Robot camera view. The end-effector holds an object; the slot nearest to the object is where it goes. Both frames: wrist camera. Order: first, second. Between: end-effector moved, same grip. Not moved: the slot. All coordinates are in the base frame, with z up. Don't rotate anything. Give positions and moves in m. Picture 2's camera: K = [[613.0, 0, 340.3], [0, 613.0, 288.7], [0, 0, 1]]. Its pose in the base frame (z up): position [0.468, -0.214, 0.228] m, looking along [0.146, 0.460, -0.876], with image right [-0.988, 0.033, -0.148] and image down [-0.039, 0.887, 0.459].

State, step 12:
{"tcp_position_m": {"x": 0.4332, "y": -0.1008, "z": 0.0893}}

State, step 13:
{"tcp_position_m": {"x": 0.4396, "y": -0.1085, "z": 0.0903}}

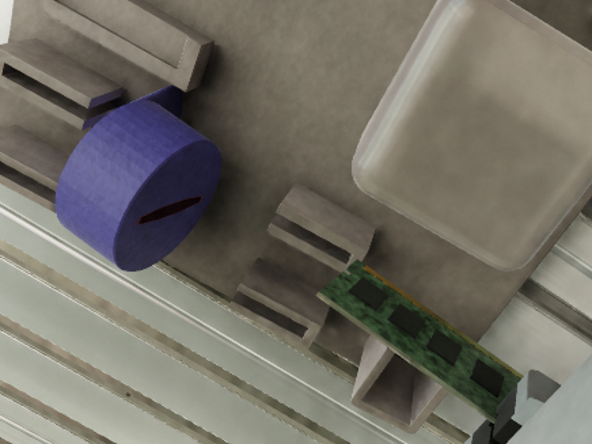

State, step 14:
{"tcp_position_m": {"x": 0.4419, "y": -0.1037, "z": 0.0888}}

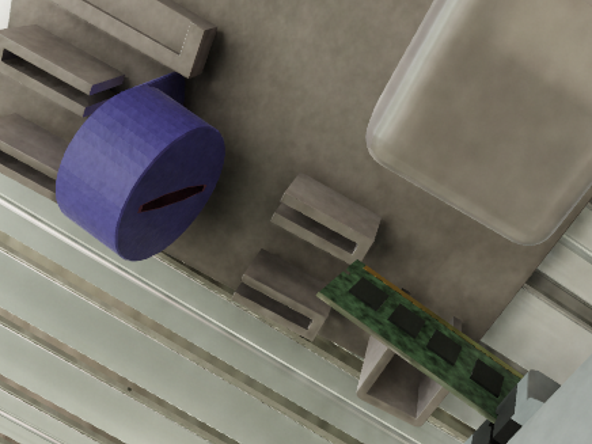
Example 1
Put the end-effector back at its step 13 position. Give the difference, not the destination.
{"x": -0.0023, "y": -0.0048, "z": 0.0015}
